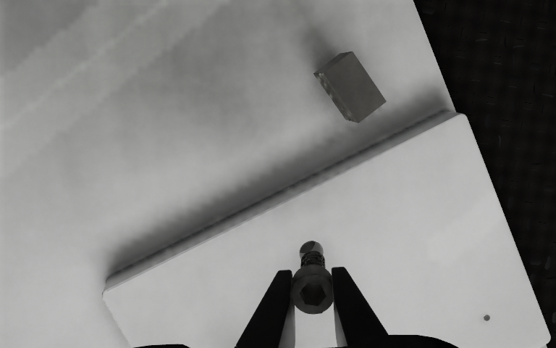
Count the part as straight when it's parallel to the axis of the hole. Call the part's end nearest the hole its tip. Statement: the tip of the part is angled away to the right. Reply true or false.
true
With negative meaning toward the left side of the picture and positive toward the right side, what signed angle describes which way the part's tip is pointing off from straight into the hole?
+12.7°
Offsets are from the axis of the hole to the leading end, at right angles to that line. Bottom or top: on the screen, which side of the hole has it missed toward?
top
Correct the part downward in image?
Yes
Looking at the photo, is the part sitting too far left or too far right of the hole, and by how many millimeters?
Too far left, 3.7 mm
